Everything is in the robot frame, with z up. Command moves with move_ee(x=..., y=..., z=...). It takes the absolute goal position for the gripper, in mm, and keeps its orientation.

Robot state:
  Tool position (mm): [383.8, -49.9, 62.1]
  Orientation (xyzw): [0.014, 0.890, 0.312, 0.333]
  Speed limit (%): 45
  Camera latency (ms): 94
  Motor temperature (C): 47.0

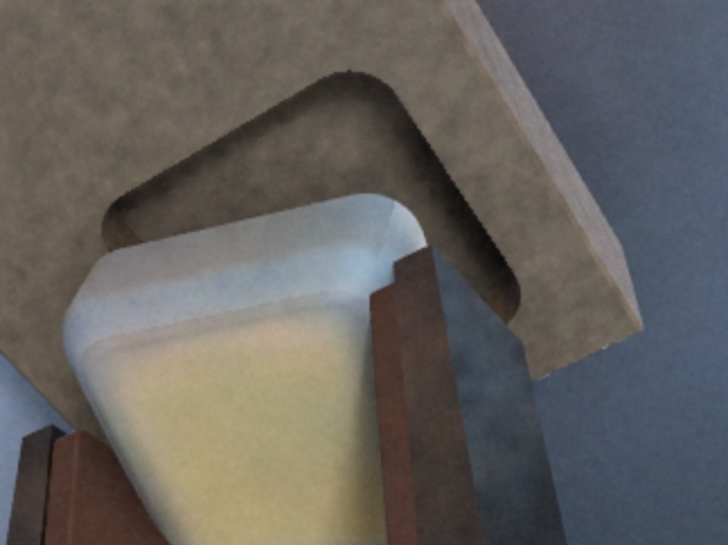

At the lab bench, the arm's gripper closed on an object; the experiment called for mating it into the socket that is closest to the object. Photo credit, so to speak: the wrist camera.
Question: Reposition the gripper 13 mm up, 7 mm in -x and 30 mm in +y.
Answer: move_ee(x=376.8, y=-19.9, z=75.1)
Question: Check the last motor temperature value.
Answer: 47.0 C
